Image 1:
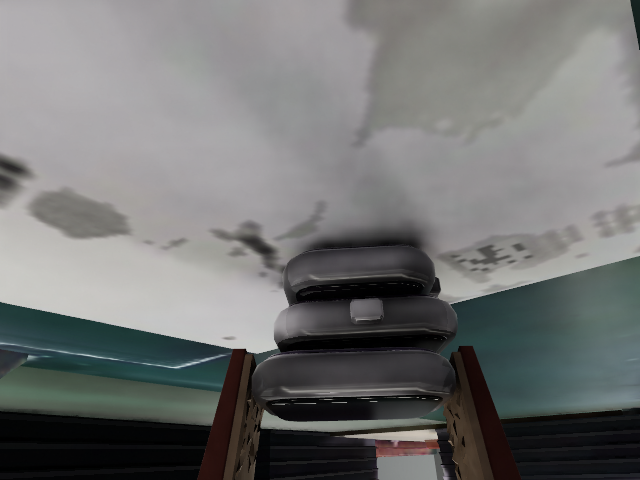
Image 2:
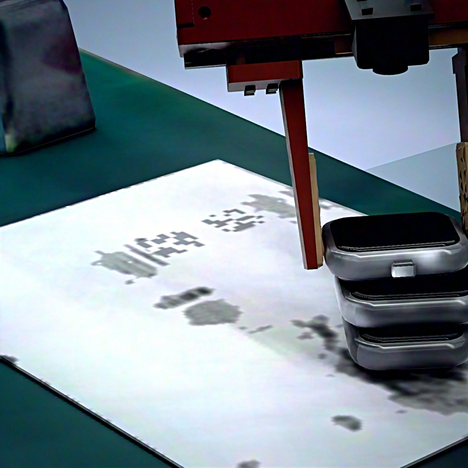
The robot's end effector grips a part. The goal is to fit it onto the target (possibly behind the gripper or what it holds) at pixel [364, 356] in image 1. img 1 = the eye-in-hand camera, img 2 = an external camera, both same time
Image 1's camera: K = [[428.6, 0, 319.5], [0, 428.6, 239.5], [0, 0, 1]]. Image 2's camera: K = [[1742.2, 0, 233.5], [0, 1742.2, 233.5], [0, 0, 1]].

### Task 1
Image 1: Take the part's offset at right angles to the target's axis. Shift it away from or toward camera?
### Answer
Away

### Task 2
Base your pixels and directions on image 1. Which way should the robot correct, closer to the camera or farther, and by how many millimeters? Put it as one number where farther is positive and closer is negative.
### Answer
+5 mm

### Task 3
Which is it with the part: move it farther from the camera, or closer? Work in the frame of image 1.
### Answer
Move it farther from the camera, 5 mm.

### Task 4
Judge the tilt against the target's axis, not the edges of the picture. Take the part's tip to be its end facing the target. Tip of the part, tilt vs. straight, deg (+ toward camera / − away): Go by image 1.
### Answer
-2°

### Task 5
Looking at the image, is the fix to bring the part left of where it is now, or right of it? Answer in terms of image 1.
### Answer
The fix is to bring it right.

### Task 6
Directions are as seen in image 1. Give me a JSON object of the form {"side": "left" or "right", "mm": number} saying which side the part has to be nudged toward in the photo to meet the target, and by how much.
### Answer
{"side": "right", "mm": 4}
